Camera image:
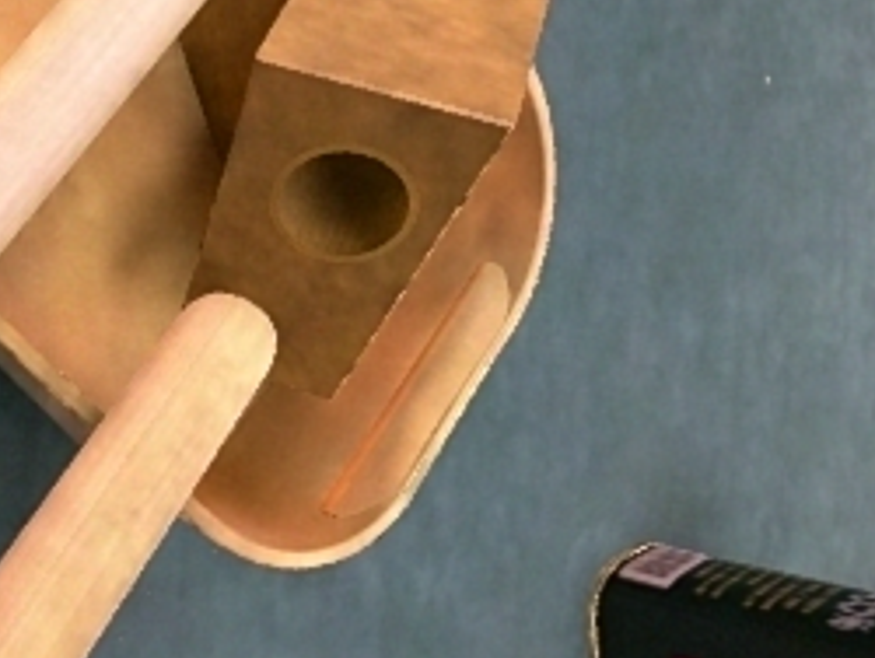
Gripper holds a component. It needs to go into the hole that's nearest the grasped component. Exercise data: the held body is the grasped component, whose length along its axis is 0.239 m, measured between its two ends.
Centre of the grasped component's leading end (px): [236, 323]
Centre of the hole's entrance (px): [340, 207]
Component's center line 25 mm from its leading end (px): [157, 438]
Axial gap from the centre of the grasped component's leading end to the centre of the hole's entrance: 13 mm
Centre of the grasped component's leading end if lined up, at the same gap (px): [315, 268]
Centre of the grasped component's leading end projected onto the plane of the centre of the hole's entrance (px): [262, 267]
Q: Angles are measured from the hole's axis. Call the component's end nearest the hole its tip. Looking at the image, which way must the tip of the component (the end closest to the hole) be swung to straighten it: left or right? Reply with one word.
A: left
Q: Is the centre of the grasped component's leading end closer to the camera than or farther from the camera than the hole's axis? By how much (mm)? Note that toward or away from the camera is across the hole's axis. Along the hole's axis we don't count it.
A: 15 mm farther
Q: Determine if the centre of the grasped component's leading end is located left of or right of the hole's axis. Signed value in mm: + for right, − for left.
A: -7
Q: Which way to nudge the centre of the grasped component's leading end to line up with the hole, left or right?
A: Right
